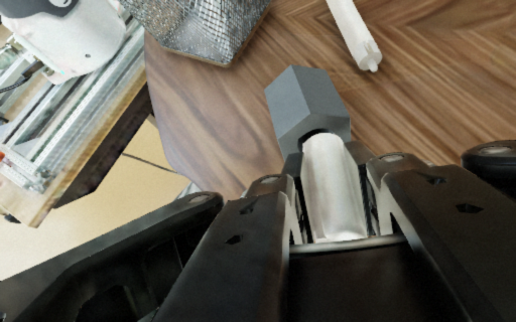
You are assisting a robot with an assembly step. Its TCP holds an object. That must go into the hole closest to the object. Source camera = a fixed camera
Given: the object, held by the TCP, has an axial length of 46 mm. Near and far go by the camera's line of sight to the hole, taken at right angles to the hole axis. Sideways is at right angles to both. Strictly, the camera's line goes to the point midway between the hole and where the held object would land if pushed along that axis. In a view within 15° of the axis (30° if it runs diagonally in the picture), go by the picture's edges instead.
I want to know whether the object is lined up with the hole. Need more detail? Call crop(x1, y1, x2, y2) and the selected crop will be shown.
crop(240, 20, 490, 270)
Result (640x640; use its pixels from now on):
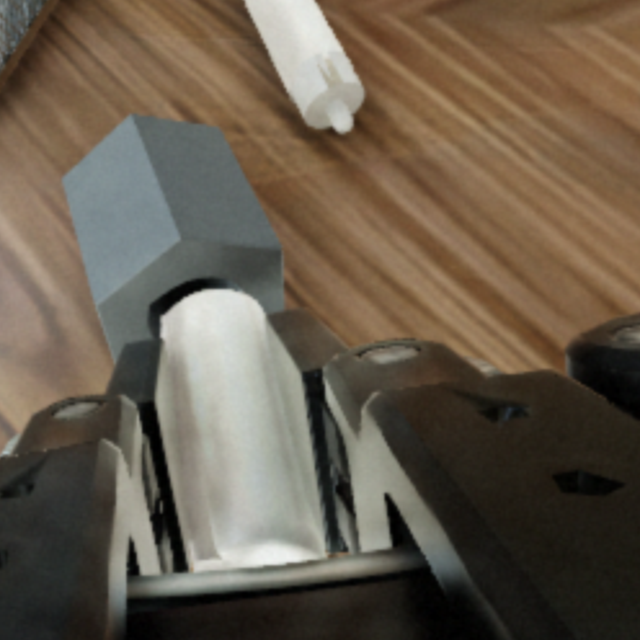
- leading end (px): (209, 321)
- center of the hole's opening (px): (194, 313)
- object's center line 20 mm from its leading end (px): (227, 415)
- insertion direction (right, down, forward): [-0.14, -0.76, 0.64]
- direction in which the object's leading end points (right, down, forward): [0.01, -0.75, 0.66]
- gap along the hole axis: 11.5 mm
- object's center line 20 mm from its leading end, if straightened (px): (246, 416)
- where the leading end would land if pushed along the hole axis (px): (191, 275)

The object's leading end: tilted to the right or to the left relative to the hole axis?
right

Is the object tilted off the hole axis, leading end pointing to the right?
yes

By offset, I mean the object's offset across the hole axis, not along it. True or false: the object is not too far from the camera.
True

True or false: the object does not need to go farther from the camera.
False

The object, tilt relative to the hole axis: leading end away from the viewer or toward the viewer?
away
